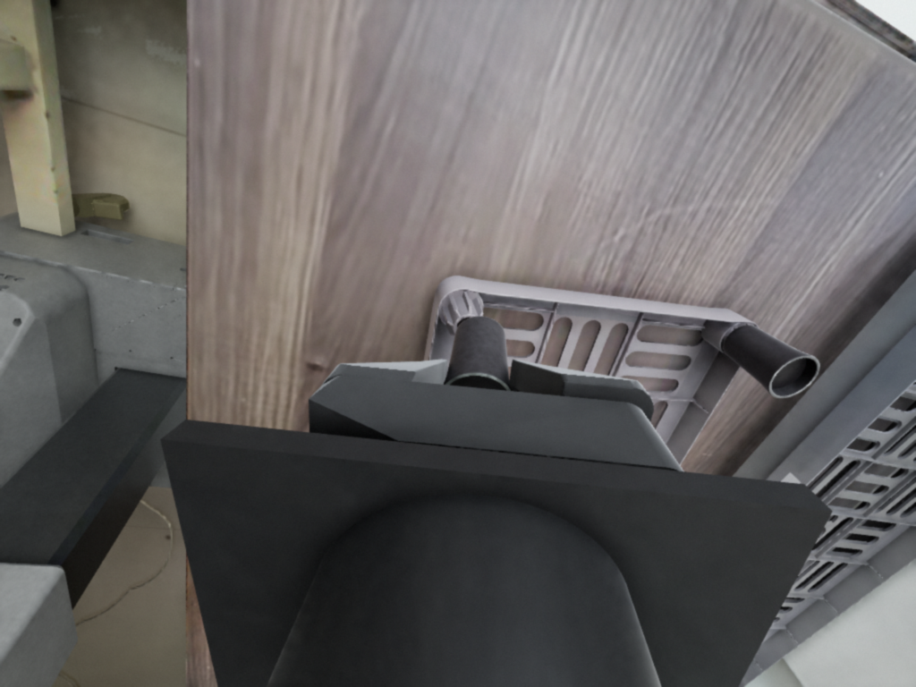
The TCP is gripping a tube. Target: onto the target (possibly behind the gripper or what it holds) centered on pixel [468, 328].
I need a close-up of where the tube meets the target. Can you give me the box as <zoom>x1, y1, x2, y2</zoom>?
<zoom>410, 290, 530, 410</zoom>
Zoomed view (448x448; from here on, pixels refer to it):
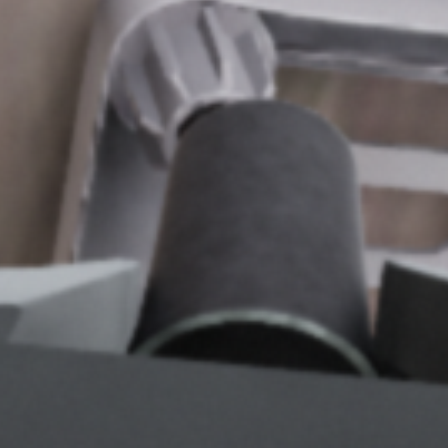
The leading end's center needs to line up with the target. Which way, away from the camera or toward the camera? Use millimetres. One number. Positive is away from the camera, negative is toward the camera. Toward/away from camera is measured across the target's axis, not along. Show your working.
Leading end at (264, 168), target at (219, 144)
Gap along the axis ≈ 10.9 mm
Pushed straight on, it lands at (247, 126)
Its miss has a component of 6.4 px toward the camera
Scale that way ≈ 6.79 px/mm
Offset = 6.4 / 6.79 = 0.9 mm
Answer: 0.9
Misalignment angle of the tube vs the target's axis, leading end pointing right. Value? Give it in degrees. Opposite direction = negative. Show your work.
Leading end at (264, 168)
30 mm back along its center line: (253, 342)
If it were straight, that would be at (318, 308)
The difference has a component of 72.9 px left
At about 9.49 px/mm, that's 72.9 / 9.49 = 7.7 mm
Its back end leans asin(7.7 / 30) = 15° that way, so its leading end points right
Answer: 15
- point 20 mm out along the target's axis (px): (247, 225)
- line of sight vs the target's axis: 30 degrees
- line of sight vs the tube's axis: 38 degrees
